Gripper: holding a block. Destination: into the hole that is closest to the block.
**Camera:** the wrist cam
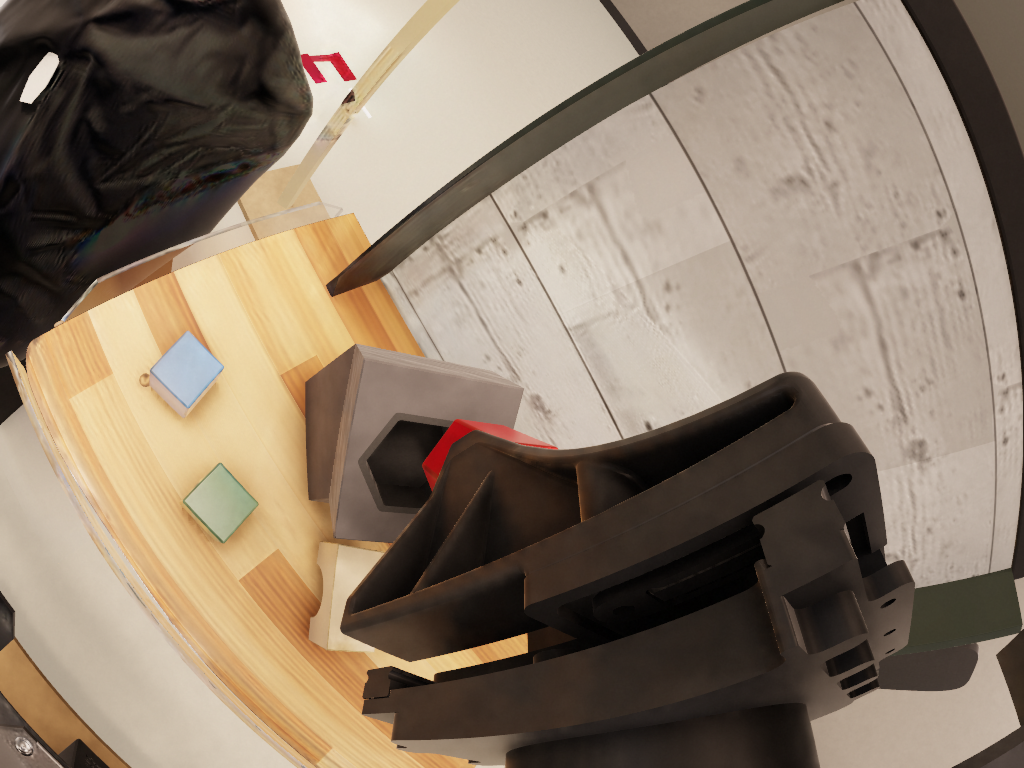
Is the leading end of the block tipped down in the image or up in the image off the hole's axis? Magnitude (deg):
Down, 6°
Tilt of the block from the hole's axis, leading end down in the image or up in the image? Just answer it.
Down
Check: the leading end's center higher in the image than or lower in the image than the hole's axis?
Higher
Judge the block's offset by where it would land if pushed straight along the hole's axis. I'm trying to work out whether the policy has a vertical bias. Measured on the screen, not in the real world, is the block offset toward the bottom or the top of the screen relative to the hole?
Top
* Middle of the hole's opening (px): (416,466)
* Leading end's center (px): (471,467)
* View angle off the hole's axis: 26°
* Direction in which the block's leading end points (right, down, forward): [-0.47, -0.11, 0.87]
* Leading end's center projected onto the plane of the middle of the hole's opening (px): (453,445)
